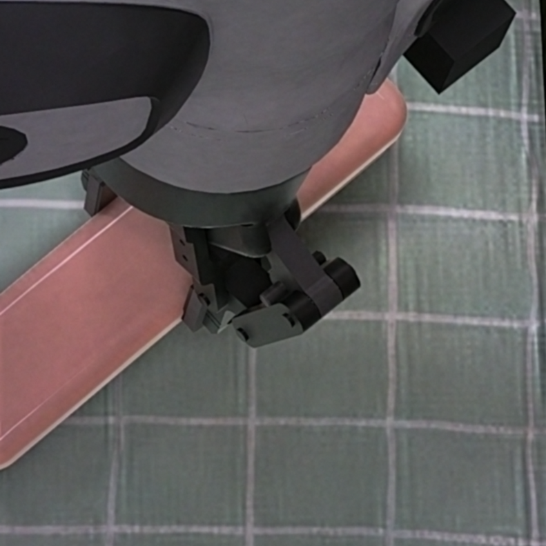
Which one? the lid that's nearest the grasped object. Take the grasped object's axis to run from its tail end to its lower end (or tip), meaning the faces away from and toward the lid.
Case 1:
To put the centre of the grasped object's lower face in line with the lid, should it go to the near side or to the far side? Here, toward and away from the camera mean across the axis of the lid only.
far side

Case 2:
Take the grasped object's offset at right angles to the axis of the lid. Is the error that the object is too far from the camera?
No
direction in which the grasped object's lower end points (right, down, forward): [-0.04, 0.22, 0.97]

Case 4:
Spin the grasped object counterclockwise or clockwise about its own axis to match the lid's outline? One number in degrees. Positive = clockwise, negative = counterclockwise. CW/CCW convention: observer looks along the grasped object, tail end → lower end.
0

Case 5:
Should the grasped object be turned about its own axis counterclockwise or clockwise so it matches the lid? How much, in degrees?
0°
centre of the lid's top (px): (148, 263)

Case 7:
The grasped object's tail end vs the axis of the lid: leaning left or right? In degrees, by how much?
1° left

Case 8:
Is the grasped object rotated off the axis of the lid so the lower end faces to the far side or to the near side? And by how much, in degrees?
4° to the far side

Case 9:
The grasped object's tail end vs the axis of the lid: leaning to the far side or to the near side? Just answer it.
near side
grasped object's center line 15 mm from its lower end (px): (162, 242)

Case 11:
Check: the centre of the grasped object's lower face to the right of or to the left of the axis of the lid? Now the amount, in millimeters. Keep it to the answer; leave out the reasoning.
5 mm right
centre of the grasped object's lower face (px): (163, 253)
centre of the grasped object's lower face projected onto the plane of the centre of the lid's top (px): (164, 264)
